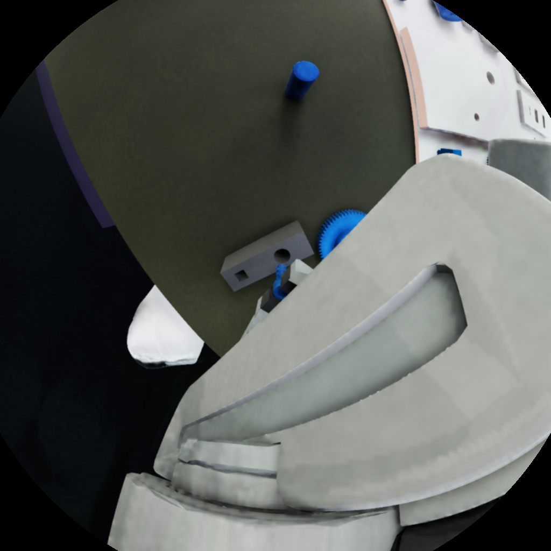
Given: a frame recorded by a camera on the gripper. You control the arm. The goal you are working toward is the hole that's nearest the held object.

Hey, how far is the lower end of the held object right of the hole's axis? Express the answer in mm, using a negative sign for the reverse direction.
-1.7

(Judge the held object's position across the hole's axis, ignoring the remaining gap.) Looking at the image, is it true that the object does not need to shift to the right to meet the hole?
No

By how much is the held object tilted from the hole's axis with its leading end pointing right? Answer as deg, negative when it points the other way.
2

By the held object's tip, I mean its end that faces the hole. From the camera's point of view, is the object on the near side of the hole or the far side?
The far side.

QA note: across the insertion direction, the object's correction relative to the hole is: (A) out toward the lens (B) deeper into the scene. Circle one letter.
A
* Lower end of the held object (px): x=281, y=268
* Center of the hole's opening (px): x=282, y=256
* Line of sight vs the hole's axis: 26°
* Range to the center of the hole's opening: 17.1 cm
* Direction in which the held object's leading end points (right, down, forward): [-0.02, -0.55, 0.83]
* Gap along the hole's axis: 17.4 mm
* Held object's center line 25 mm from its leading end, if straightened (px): x=284, y=288
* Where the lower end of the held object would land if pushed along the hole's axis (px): x=280, y=258
